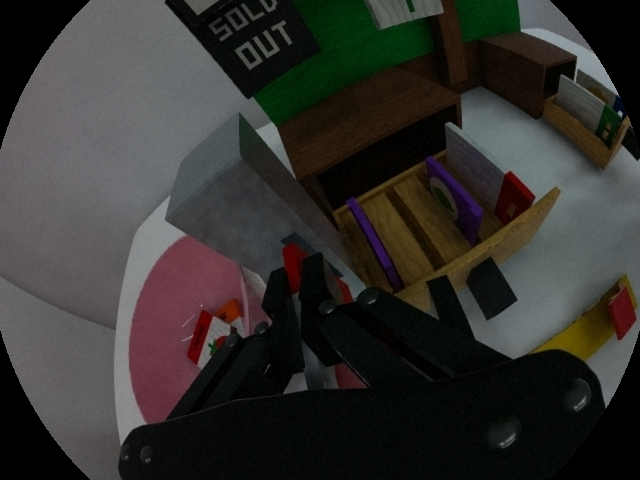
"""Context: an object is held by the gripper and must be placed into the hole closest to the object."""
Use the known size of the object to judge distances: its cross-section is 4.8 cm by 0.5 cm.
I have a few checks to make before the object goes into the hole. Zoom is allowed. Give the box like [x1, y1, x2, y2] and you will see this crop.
[180, 190, 430, 440]
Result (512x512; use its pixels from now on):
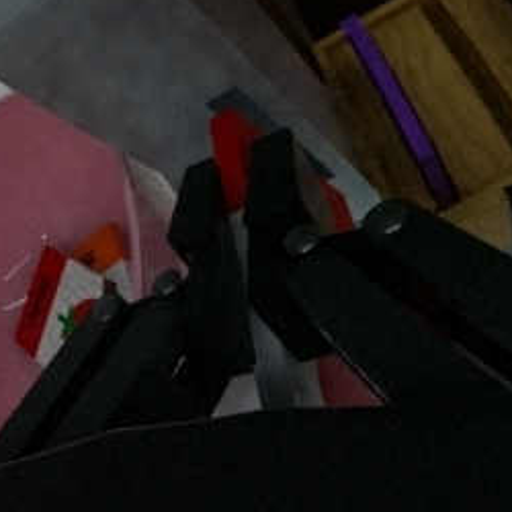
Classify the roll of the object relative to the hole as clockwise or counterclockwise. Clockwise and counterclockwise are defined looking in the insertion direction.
counterclockwise
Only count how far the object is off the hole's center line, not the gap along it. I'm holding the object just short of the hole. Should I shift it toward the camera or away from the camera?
I should shift it away from the camera.
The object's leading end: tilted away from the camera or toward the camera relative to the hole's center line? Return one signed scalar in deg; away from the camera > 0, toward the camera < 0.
2
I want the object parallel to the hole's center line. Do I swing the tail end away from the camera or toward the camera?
away
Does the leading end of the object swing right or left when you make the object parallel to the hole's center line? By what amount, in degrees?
4° left
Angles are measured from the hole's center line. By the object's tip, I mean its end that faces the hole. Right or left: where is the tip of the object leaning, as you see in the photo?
right
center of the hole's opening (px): (282, 147)
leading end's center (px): (288, 164)
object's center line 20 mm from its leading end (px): (312, 252)
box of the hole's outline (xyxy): [204, 85, 336, 187]
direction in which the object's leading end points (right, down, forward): [-0.22, -0.75, 0.62]
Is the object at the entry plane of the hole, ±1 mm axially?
no
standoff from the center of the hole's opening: 5.4 mm
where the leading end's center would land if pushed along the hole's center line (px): (281, 143)
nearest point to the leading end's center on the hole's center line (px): (290, 167)
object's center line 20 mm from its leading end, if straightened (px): (320, 251)
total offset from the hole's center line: 1.6 mm
